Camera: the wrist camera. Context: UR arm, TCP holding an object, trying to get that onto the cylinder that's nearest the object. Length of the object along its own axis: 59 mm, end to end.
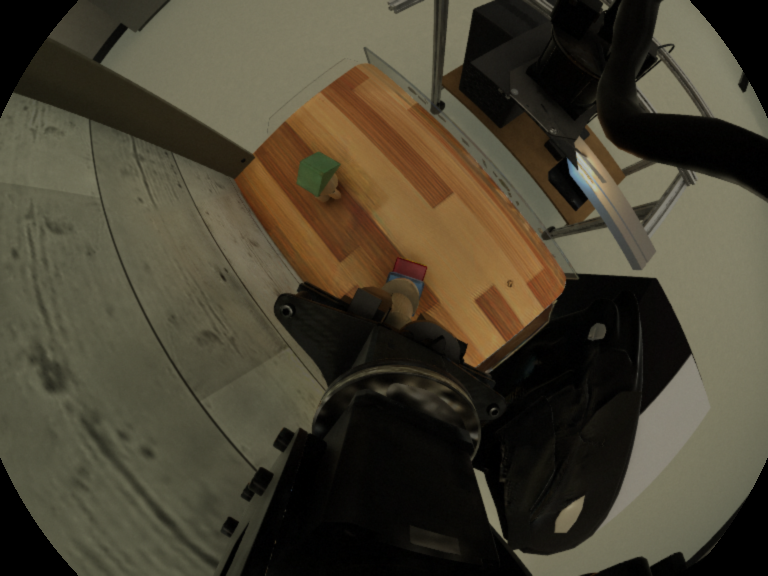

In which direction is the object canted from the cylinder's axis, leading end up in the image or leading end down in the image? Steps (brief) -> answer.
Leading end at (395, 310)
30 mm back along its center line: (395, 320)
If it were straight, that would be at (391, 317)
The difference has a component of 3.7 px down in the image
At about 1.65 px/mm, that's 3.7 / 1.65 = 2.2 mm
Its tail end leans asin(2.2 / 30) = 4° that way, so its leading end points up in the image
Answer: up
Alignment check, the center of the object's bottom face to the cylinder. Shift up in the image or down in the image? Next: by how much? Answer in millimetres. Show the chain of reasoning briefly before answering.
Leading end at (395, 310), cylinder at (398, 299)
Gap along the axis ≈ 3.4 mm
Pushed straight on, it lands at (395, 309)
Its miss has a component of 9.6 px down in the image
Scale that way ≈ 1.4 px/mm
Offset = 9.6 / 1.4 = 6.9 mm
Answer: up, 6.9 mm
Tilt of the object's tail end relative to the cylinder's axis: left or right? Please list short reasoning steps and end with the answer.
Leading end at (395, 310)
30 mm back along its center line: (395, 320)
If it were straight, that would be at (391, 317)
The difference has a component of 4.1 px right
At about 1.67 px/mm, that's 4.1 / 1.67 = 2.5 mm
Its tail end leans asin(2.5 / 30) = 5° that way, so its leading end points left
Answer: right
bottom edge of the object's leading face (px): (395, 326)
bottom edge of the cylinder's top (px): (398, 320)
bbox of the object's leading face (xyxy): [377, 292, 412, 326]
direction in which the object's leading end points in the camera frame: [0.04, -0.14, 0.99]
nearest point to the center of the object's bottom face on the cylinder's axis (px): (398, 300)
